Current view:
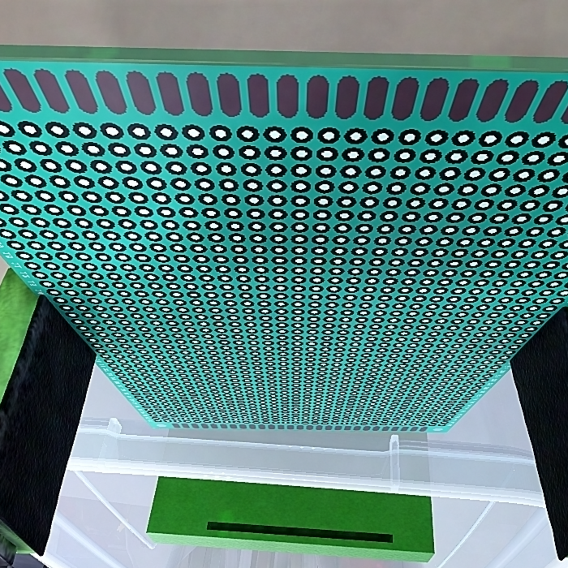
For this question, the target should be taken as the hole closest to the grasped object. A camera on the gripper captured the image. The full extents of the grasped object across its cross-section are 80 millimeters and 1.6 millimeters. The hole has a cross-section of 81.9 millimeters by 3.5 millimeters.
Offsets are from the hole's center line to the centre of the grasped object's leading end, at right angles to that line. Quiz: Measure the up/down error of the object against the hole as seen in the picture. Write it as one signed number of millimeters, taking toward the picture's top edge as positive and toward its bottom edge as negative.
-3 mm

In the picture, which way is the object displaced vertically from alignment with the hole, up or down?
Down

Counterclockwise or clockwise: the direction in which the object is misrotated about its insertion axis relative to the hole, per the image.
counterclockwise

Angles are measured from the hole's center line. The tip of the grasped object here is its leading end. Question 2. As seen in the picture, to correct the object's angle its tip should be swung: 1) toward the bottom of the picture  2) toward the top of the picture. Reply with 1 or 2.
1

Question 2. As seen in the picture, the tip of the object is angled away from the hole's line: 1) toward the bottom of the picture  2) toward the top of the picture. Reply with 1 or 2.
2
